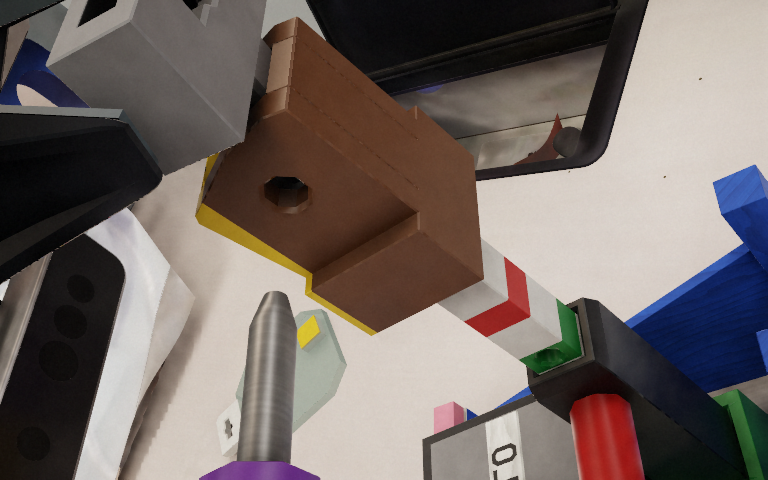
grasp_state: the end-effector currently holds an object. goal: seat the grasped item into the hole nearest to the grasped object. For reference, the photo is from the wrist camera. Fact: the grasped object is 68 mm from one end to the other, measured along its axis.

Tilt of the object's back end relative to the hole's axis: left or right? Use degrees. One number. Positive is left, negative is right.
-1
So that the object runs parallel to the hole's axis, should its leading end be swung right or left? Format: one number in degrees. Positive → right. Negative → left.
1
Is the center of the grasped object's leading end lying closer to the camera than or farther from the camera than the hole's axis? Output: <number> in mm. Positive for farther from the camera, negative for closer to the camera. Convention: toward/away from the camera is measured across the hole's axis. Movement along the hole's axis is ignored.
-2
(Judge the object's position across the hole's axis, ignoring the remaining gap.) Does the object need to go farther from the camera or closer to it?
Farther from the camera, by 2 mm.
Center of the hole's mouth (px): x=285, y=194
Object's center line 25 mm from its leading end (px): x=264, y=450
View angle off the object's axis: 54 degrees
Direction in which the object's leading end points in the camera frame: [-0.02, -0.76, 0.65]
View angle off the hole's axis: 47 degrees
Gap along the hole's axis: 23 mm
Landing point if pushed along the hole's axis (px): x=287, y=187
